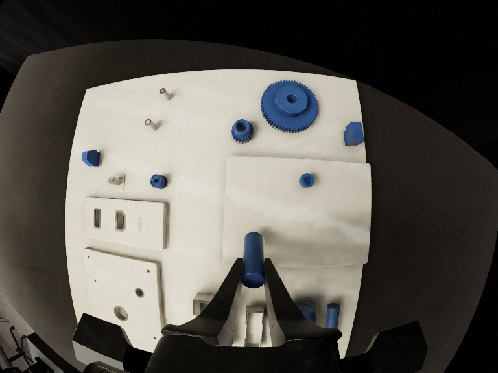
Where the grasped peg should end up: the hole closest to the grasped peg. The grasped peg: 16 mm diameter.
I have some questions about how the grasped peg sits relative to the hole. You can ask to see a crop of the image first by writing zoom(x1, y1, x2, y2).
zoom(210, 200, 310, 300)
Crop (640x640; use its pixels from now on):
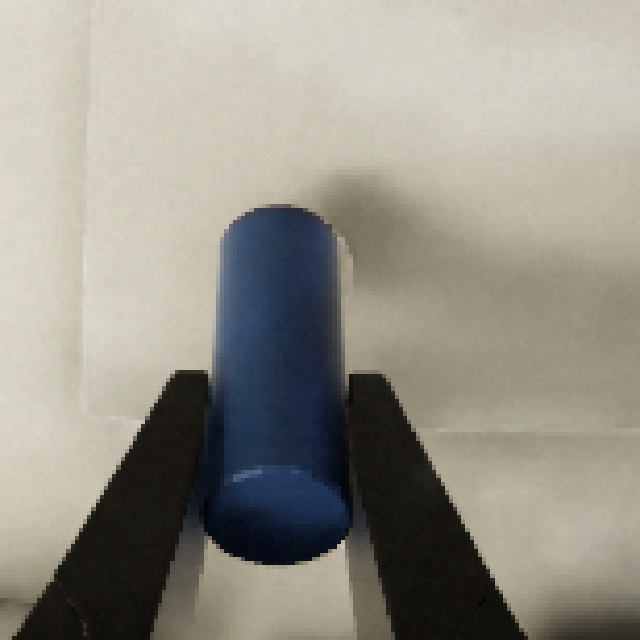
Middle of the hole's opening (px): (294, 269)
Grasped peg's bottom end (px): (279, 251)
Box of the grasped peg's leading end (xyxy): [219, 202, 338, 297]
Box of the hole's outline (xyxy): [236, 213, 351, 325]
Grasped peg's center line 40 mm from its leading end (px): (277, 462)
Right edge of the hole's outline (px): (352, 269)
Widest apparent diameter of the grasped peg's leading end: 119 px
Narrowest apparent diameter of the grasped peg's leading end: 94 px
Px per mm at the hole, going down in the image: 6.7
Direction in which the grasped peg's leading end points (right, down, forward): [0.02, -0.38, 0.93]
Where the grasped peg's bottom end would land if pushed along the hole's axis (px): (279, 234)
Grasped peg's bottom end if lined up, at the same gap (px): (295, 289)

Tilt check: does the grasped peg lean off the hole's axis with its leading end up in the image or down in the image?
Up

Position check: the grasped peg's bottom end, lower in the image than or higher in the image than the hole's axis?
Higher

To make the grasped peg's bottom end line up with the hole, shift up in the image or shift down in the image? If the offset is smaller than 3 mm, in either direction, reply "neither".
Down
